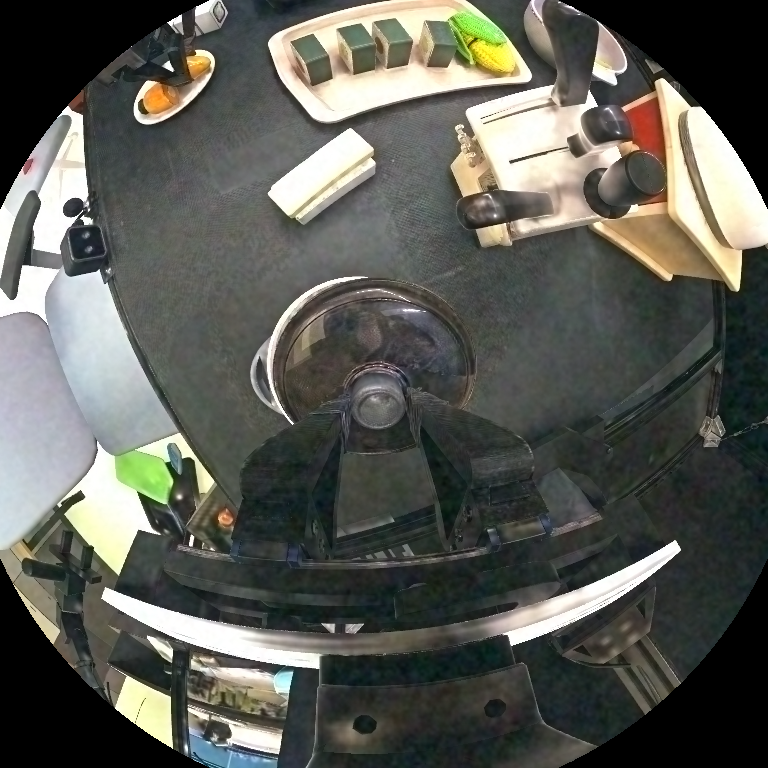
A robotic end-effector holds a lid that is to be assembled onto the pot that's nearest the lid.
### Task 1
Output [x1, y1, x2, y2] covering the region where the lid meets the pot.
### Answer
[240, 150, 600, 510]
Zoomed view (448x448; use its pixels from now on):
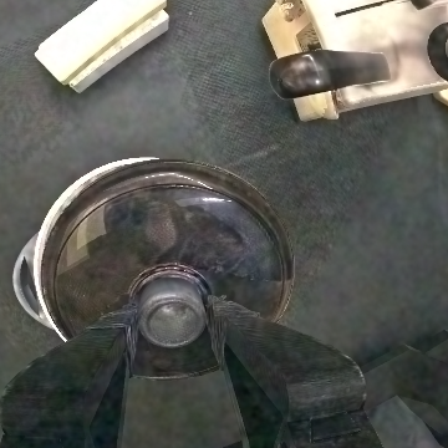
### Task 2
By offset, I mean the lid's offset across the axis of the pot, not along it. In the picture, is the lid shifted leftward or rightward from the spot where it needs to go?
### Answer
It's shifted rightward.
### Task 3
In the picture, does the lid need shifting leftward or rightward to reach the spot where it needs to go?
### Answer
It needs shifting leftward.
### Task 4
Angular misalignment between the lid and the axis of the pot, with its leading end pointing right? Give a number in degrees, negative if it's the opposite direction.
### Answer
-3
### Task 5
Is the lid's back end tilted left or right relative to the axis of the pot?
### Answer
right
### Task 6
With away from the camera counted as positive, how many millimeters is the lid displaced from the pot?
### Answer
-2 mm
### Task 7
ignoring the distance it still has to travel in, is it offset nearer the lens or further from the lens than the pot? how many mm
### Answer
nearer the lens, 2 mm
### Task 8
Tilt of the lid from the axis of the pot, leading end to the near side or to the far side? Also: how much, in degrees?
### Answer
near side, 14 degrees
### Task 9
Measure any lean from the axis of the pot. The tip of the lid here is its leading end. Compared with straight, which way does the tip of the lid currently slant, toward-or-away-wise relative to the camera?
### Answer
Toward the camera
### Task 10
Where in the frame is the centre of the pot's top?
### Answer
(146, 277)
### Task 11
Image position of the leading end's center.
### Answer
(169, 283)
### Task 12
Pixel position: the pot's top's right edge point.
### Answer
(261, 280)
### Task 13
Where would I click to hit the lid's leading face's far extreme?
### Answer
(164, 372)
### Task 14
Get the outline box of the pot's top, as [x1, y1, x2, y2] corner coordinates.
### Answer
[33, 157, 261, 376]
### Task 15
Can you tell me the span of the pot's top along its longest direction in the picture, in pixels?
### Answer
229 px
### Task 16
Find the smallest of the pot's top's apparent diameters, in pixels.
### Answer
218 px
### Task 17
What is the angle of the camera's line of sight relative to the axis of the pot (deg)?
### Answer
17 degrees
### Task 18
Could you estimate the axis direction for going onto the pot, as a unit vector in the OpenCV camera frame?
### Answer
[-0.05, -0.33, 0.94]
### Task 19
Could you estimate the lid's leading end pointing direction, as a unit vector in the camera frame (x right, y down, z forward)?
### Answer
[-0.08, -0.55, 0.83]
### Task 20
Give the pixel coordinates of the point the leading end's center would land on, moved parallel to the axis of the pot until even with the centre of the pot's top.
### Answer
(168, 274)
